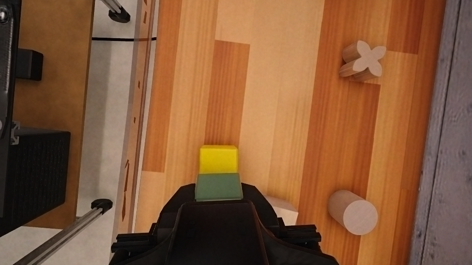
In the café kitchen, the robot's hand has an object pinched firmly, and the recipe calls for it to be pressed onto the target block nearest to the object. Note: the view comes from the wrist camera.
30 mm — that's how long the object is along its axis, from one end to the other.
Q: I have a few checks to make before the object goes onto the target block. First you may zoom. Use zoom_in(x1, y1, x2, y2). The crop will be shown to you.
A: zoom_in(180, 130, 300, 250)
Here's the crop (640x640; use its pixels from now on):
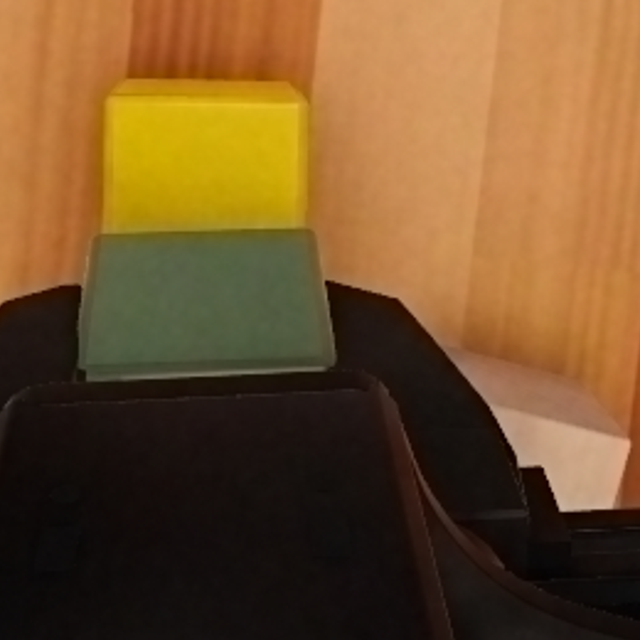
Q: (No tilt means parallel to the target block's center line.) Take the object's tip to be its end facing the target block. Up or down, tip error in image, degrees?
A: Up 20°
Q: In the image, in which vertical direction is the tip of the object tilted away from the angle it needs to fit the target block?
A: Up
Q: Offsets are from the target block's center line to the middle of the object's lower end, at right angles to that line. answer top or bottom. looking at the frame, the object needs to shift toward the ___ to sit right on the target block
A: top
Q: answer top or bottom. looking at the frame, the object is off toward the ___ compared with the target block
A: bottom
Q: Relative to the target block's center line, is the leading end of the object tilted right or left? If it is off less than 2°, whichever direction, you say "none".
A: none
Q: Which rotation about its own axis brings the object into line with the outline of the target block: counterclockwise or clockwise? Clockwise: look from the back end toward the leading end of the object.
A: Clockwise
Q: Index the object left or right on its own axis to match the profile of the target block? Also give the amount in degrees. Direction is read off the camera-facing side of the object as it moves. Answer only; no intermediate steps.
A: Right, 2°
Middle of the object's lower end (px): (206, 321)
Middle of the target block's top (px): (205, 196)
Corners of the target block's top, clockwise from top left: (102, 93), (310, 97), (305, 297), (99, 296)
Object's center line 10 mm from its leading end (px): (206, 369)
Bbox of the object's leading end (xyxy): [89, 222, 317, 415]
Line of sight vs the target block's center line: 10°
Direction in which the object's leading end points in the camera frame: [-0.07, -0.38, 0.92]
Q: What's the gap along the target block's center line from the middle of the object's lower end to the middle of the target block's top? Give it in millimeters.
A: Unclear from nearly end-on: roughly 15 to 36 mm. A look from the side would settle it.
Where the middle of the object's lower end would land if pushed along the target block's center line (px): (206, 286)
